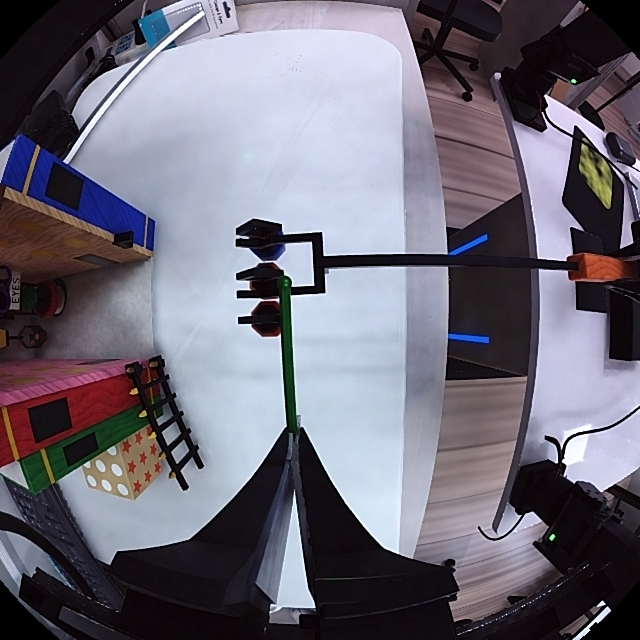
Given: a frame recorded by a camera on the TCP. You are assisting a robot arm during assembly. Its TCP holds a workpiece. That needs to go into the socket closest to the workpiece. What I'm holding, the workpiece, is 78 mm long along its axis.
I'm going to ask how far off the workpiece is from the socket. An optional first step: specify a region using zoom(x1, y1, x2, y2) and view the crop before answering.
zoom(180, 230, 330, 380)
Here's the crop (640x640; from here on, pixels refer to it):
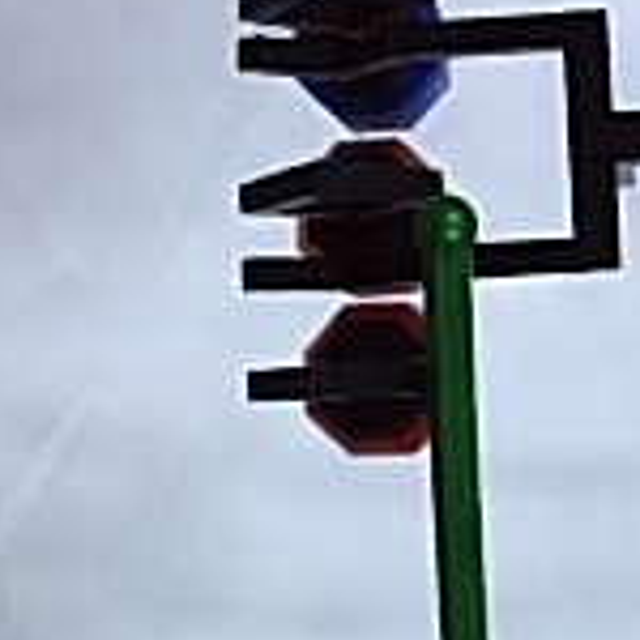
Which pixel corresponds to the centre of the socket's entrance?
(340,207)
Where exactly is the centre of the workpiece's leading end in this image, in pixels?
(444,193)
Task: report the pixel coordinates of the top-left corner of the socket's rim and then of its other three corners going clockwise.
(276,212), (326,198), (405,203), (352,215)
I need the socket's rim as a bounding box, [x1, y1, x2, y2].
[276, 198, 405, 215]
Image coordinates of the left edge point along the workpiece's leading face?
(415,194)
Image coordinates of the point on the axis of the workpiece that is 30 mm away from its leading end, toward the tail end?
(459,550)
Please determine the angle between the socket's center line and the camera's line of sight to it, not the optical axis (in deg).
82°
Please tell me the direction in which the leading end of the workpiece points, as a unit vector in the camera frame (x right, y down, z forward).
[-0.03, -1.00, -0.08]
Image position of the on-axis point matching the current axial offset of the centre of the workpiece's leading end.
(340,214)
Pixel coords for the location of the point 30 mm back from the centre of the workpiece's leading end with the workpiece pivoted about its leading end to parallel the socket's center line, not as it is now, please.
(463,554)
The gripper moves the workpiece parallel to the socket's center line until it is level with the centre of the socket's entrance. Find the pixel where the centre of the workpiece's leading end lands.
(444,185)
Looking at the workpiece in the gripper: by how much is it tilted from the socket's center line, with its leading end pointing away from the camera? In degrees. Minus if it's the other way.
-4
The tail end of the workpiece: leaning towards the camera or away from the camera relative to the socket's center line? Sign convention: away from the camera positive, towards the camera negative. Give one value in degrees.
4
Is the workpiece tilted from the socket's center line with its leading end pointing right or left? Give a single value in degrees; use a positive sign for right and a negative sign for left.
0
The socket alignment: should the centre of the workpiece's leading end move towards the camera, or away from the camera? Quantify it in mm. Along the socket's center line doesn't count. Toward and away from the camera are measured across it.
Can't tell exactly from this view: somewhere between 6.0 mm away and 18.0 mm away. A closer look or another angle would help.
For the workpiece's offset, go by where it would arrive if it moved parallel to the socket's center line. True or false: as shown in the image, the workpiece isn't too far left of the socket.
True
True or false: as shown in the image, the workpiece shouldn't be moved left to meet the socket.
False
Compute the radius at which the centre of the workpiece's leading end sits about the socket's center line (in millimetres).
13.6 mm
